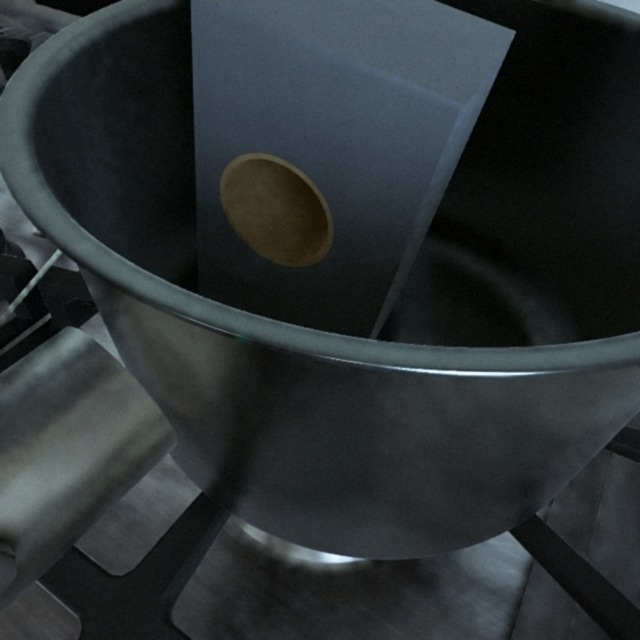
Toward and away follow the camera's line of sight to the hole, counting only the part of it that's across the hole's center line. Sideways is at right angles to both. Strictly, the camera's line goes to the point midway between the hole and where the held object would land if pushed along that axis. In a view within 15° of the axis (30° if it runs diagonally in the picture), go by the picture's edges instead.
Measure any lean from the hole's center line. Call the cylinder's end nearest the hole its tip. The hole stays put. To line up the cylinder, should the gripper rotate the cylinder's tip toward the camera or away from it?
Rotate the tip 9° away from the camera.

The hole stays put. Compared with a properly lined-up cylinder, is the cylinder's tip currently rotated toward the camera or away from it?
The tip is rotated 9° toward the camera.

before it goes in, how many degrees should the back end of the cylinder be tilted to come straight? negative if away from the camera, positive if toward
+9°

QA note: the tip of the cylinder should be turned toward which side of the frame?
Left

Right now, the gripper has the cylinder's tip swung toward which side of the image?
Right

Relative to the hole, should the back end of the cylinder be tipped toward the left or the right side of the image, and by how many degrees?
Toward the right side, 8 degrees

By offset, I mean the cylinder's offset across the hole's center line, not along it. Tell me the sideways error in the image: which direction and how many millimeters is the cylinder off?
Right, 1 mm

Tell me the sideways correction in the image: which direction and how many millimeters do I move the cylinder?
Left, 1 mm

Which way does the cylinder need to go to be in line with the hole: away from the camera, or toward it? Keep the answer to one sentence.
It needs to go away from the camera.
